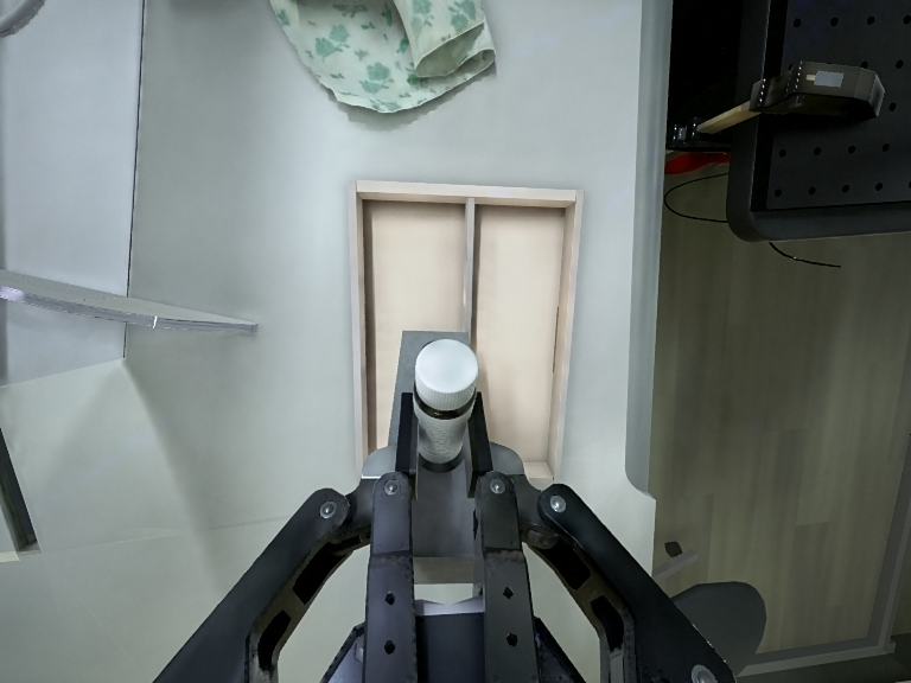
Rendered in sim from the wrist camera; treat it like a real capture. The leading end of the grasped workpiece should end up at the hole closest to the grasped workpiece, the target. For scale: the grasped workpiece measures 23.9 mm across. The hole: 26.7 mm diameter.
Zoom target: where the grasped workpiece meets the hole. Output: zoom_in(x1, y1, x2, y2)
zoom_in(260, 270, 520, 530)
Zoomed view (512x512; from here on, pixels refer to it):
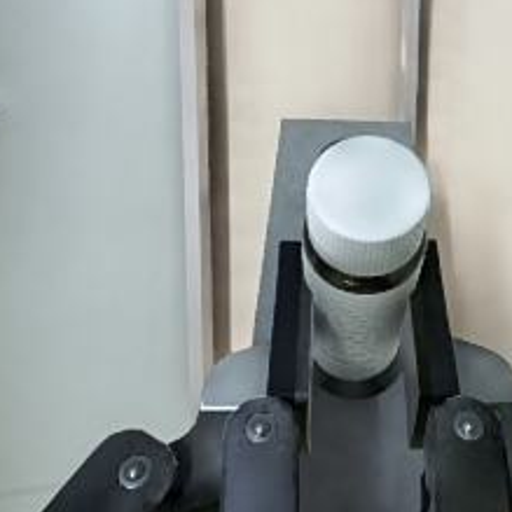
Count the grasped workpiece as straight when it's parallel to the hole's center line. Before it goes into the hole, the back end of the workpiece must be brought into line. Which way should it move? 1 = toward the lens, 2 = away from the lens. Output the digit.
2
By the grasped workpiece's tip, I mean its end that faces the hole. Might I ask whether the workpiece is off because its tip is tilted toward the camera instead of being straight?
No
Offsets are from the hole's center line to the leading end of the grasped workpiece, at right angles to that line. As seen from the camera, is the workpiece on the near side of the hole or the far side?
far
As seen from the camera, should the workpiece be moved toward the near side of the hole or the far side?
near
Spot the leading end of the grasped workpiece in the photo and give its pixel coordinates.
(353, 336)
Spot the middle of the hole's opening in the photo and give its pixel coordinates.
(355, 351)
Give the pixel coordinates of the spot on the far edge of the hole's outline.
(357, 307)
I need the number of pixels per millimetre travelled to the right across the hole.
3.8
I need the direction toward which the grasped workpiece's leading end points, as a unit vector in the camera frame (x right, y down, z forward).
[-0.07, 0.57, 0.82]
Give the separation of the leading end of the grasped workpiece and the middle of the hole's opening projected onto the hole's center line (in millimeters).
3.7 mm
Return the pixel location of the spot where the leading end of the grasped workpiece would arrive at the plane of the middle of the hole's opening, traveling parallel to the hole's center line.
(353, 344)
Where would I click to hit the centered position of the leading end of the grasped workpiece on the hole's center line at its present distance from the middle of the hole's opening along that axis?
(355, 343)
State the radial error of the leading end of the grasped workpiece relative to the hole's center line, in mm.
2.1 mm
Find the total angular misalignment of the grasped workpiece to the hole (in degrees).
13°
